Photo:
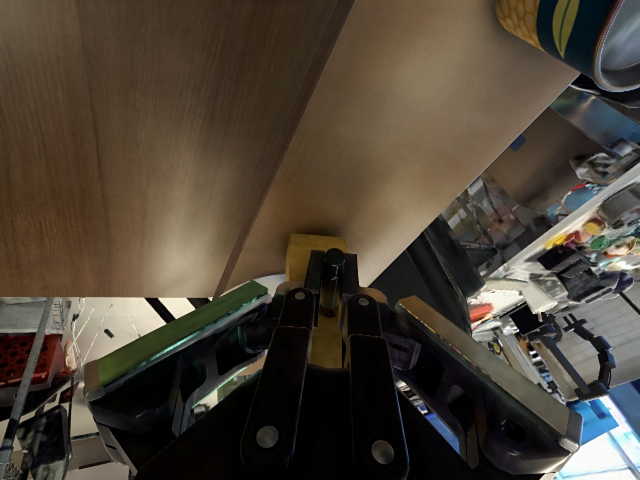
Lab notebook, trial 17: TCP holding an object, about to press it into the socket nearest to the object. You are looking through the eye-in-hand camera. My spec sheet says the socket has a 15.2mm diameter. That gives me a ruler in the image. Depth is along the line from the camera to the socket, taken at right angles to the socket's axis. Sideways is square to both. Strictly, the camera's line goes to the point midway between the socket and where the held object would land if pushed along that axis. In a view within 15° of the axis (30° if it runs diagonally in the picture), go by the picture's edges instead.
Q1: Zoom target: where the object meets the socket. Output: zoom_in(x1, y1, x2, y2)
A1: zoom_in(290, 240, 390, 340)
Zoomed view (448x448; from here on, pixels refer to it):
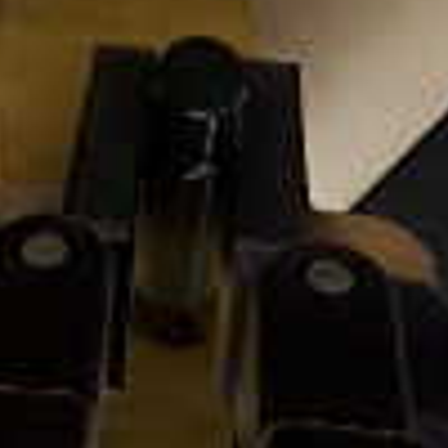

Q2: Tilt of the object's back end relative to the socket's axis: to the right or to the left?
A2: left

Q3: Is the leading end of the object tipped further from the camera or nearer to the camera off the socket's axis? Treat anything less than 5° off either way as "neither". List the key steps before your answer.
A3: If it were straight, the object would be seen about 32° from end-on
It's seen about 21° from end-on
Its back end leans 32 - 21 = 11° nearer to the camera, so its leading end points further from the camera
Answer: further

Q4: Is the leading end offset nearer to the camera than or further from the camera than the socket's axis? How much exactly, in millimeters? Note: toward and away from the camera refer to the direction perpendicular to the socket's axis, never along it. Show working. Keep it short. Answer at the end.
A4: Leading end at [177, 268], socket at [172, 296]
Gap along the axis ≈ 2.6 mm
Pushed straight in, it lands at [173, 277]
Its miss has a component of 17.2 px further from the camera
Scale that way ≈ 6.44 px/mm
Offset = 17.2 / 6.44 = 2.7 mm
Answer: 2.7 mm further

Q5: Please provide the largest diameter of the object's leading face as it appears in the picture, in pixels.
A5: 89

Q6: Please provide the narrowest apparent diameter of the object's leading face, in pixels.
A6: 84

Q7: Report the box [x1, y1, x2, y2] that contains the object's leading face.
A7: [133, 227, 221, 311]

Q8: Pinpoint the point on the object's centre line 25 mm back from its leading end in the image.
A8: [186, 191]

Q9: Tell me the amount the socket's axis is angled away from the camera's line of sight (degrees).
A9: 31

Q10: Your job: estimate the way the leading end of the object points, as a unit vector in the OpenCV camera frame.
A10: [-0.02, 0.53, 0.85]

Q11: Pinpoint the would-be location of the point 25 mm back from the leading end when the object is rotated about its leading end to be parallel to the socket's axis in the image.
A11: [219, 166]

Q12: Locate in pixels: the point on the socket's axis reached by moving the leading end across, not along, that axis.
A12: [176, 286]
